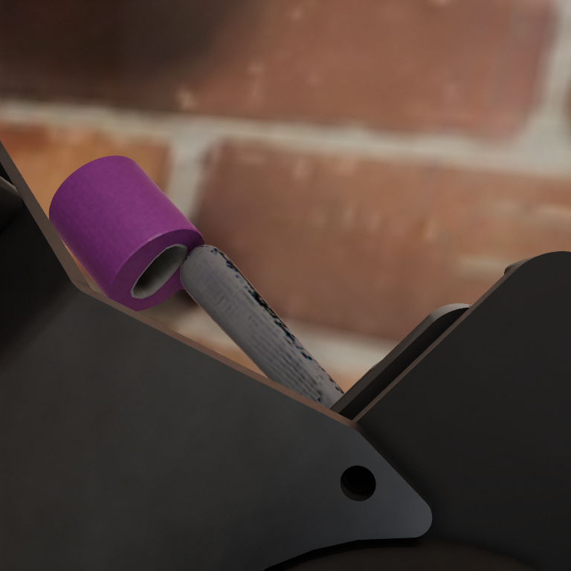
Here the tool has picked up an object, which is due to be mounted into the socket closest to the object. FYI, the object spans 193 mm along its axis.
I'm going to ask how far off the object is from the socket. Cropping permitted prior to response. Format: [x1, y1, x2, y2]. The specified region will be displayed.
[80, 150, 310, 380]
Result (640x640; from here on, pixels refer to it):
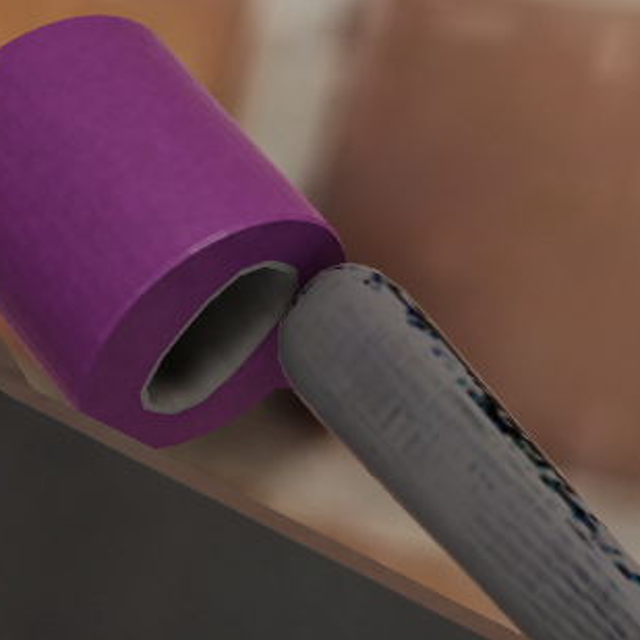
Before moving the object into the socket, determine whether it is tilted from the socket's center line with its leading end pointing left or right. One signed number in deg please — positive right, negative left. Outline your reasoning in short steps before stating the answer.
Leading end at (309, 296)
30 mm back along its center line: (490, 499)
If it were straight, that would be at (489, 501)
The difference has a component of 2.0 px right
At about 10.42 px/mm, that's 2.0 / 10.42 = 0.2 mm
Its rear end leans asin(0.2 / 30) = 0° that way
Final answer: 0
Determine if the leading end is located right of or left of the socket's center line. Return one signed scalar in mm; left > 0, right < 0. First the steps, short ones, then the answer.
Leading end at (309, 296), socket at (220, 338)
Gap along the axis ≈ 1.8 mm
Pushed straight in, it lands at (299, 285)
Its miss has a component of 94.9 px right
Scale that way ≈ 9.85 px/mm
Offset = 94.9 / 9.85 = 9.6 mm
Final answer: -9.6
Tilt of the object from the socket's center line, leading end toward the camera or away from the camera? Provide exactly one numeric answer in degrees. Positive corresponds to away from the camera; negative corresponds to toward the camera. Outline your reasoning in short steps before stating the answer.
If it were straight, the object would be seen about 60° from end-on
It's seen about 60° from end-on
Its rear end leans 60 - 60 = 0°
Final answer: 0
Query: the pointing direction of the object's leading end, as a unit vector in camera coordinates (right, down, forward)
[-0.64, -0.67, 0.39]
